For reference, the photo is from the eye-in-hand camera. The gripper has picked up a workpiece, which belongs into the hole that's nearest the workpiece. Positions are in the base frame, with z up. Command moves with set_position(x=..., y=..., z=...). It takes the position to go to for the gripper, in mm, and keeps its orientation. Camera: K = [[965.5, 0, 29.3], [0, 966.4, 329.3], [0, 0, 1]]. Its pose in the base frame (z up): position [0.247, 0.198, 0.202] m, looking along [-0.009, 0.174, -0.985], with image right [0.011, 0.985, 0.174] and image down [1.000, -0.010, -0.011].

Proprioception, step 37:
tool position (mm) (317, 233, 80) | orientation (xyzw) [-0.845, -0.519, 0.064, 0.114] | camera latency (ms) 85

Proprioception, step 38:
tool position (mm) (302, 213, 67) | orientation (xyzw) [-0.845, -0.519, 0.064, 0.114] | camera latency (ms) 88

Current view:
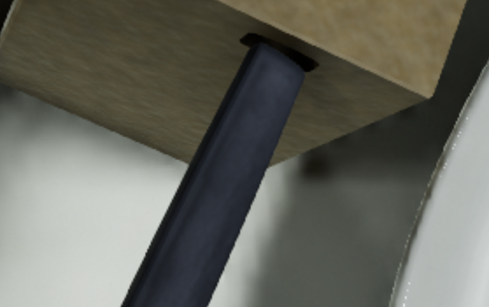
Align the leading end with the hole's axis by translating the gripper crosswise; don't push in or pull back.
set_position(x=302, y=213, z=66)
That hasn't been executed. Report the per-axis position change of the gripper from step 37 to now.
(-15, -20, -13)
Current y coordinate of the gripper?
213
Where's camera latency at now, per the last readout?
88 ms
